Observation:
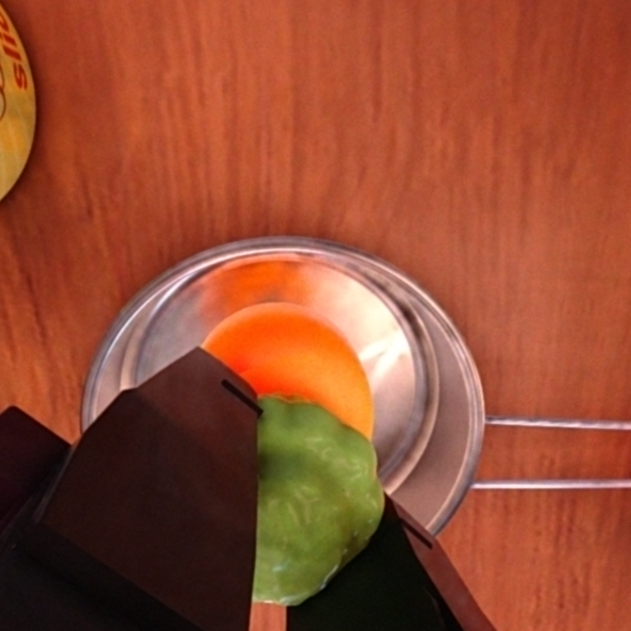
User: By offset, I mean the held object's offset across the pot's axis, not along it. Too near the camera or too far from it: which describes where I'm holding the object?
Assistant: Too near the camera.

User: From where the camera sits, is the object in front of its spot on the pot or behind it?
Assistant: in front
